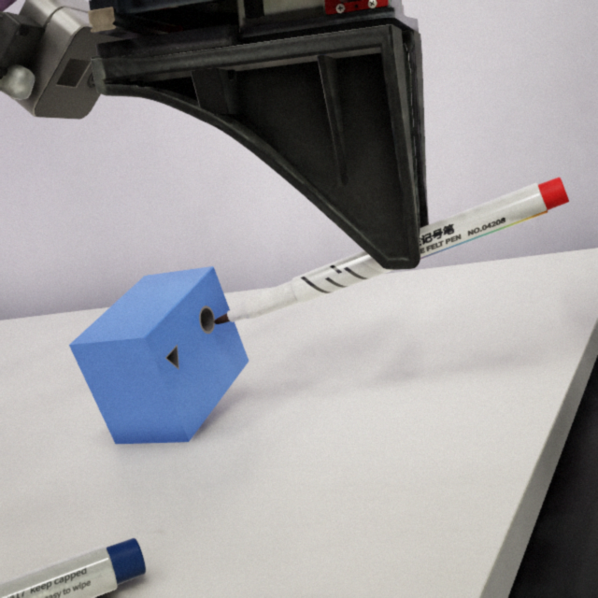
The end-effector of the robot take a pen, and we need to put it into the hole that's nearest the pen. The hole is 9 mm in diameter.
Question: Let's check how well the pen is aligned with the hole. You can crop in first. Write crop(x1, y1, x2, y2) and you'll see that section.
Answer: crop(180, 260, 290, 370)
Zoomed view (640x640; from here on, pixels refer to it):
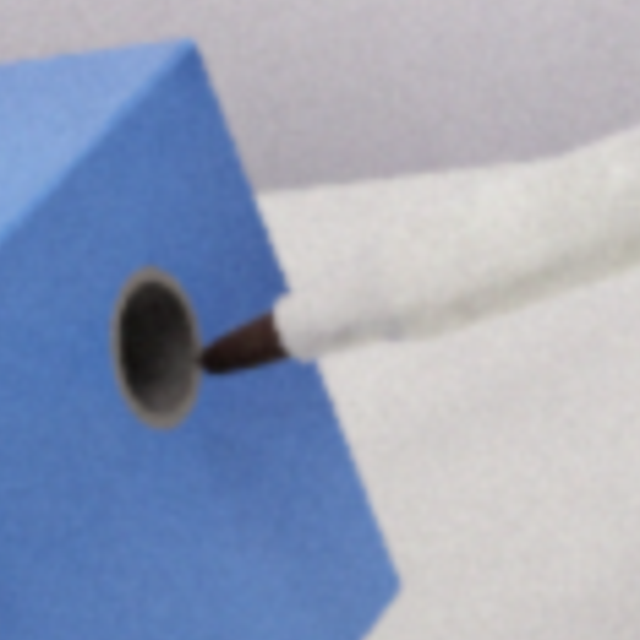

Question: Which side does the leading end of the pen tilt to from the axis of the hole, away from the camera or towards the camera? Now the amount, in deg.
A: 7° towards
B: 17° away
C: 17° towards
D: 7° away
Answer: A

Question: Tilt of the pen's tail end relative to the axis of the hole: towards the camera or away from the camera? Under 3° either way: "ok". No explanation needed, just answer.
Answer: Away

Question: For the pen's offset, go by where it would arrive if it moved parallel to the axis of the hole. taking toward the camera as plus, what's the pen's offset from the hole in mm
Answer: -1 mm

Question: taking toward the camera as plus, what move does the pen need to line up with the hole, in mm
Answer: +1 mm

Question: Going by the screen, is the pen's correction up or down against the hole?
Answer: The correction is up on the screen.

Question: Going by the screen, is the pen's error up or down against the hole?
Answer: The error is down on the screen.

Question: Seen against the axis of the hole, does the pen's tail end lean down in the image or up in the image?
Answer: Up

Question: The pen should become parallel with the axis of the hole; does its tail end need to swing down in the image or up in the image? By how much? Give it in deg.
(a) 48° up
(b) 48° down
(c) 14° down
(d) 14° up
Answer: c

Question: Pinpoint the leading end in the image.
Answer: [201, 364]

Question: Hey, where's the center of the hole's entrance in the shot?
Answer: [157, 348]

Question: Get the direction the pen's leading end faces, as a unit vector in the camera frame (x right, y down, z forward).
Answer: [-0.88, 0.33, 0.33]

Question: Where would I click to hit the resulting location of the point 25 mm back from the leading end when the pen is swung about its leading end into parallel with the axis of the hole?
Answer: [534, 330]

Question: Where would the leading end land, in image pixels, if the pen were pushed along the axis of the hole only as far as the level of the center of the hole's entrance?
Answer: [168, 367]
